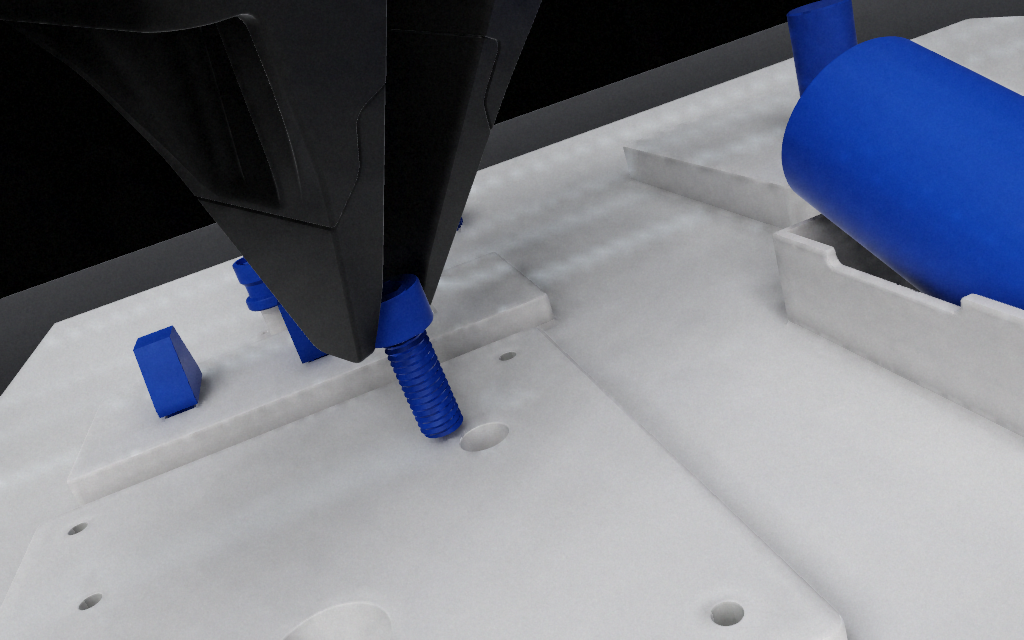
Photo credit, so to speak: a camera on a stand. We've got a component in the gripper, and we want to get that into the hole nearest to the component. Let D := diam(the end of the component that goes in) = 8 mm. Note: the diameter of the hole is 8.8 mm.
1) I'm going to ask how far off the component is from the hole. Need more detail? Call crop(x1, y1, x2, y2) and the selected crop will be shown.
crop(340, 270, 590, 520)
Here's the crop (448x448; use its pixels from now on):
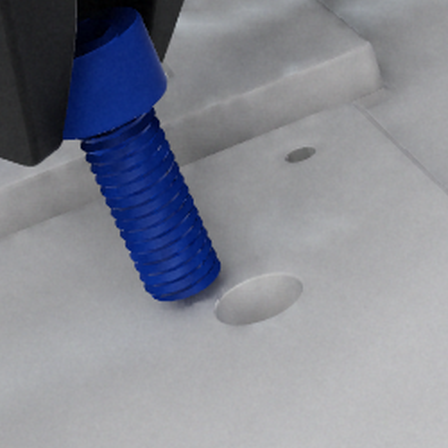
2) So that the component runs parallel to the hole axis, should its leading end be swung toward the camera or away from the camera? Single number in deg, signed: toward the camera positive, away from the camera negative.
+1
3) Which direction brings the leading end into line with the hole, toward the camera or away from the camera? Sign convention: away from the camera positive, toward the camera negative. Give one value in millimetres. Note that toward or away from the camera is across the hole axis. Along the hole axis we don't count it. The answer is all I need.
-6
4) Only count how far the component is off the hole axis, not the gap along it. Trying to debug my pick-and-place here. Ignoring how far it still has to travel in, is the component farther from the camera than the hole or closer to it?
Farther
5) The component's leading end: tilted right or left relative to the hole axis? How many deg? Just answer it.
right, 3 degrees
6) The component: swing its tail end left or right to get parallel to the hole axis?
right
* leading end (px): [184, 279]
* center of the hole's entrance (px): [258, 297]
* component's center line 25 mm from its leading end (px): [89, 64]
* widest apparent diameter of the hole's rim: 90 px
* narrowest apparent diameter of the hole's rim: 42 px
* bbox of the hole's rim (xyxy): [215, 273, 301, 323]
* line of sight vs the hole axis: 62 degrees
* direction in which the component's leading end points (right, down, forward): [0.33, 0.87, 0.38]
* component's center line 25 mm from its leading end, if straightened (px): [102, 58]
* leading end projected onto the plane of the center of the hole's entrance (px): [189, 292]
